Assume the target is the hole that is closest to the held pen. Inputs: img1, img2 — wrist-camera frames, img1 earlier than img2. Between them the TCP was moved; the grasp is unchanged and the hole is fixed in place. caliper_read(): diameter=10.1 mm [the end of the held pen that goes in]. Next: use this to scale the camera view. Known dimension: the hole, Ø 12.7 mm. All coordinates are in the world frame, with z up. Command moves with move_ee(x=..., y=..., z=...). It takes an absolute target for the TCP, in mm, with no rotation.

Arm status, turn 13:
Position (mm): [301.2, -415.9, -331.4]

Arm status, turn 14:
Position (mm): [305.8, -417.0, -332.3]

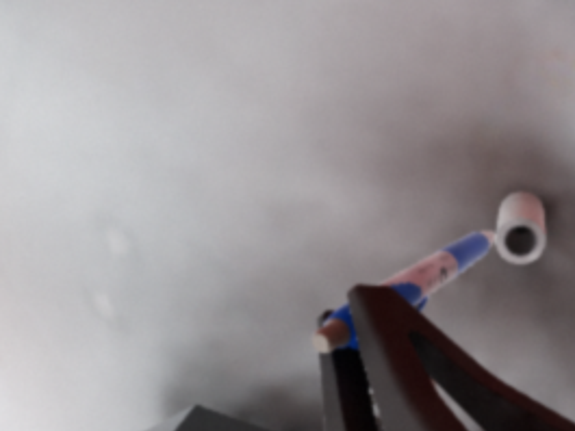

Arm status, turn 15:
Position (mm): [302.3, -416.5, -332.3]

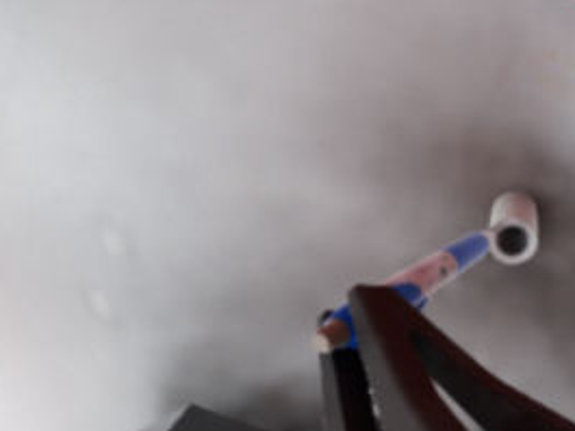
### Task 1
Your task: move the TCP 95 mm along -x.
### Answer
move_ee(x=207.3, y=-416.5, z=-332.3)
